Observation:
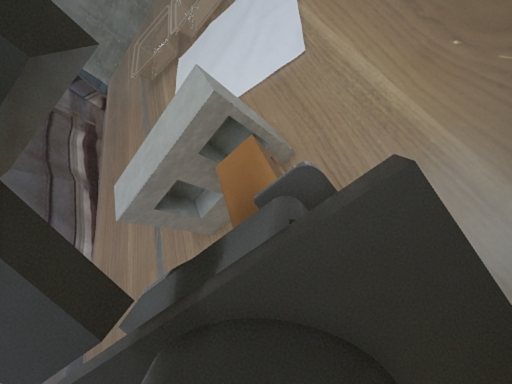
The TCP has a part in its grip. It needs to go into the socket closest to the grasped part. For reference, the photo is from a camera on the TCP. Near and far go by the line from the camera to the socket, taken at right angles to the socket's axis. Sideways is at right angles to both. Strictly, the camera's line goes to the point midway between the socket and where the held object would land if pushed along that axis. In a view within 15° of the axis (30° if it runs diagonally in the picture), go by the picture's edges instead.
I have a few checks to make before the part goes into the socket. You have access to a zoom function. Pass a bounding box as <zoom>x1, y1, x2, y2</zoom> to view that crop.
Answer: <zoom>150, 60, 310, 220</zoom>
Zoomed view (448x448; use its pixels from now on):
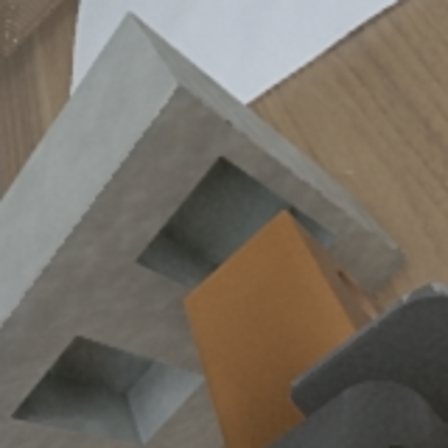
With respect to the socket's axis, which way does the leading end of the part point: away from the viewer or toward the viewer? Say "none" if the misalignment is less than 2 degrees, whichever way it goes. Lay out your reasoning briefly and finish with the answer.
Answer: Leading end at (289, 303)
20 mm back along its center line: (310, 345)
If it were straight, that would be at (317, 348)
The difference has a component of 6.2 px toward the viewer
At about 2.12 px/mm, that's 6.2 / 2.12 = 2.9 mm
Its rear end leans asin(2.9 / 20) = 8° that way, so its leading end points away from the viewer
Final answer: Away
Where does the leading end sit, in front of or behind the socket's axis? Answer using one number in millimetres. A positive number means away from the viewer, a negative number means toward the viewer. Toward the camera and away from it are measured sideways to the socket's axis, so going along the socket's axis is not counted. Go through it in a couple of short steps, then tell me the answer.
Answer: Leading end at (289, 303), socket at (243, 248)
Gap along the axis ≈ 20.4 mm
Pushed straight in, it lands at (264, 262)
Its miss has a component of 22.7 px away from the viewer
Scale that way ≈ 2.35 px/mm
Offset = 22.7 / 2.35 = 9.7 mm
Final answer: +9.7
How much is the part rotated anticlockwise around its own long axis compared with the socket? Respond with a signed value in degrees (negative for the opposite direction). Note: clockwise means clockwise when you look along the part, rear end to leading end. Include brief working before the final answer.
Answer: Across its leading end, its midline runs from (243, 343) to (338, 261)
Matched to the socket, that would run from (248, 346) to (333, 257)
So it's rolled about 7° clockwise
Final answer: -7
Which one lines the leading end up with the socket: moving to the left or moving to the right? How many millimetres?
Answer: Left, 3.4 mm
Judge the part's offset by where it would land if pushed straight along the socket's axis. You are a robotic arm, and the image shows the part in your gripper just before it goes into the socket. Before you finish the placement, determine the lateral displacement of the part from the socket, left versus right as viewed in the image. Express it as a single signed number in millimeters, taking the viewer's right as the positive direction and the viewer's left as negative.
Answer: +3.4 mm
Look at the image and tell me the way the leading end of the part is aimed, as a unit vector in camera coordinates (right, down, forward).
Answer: [-0.30, -0.66, 0.69]
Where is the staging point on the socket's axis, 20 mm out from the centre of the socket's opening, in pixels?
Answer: (267, 289)
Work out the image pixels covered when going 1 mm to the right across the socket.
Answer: 3.2
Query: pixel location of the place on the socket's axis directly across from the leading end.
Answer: (268, 290)
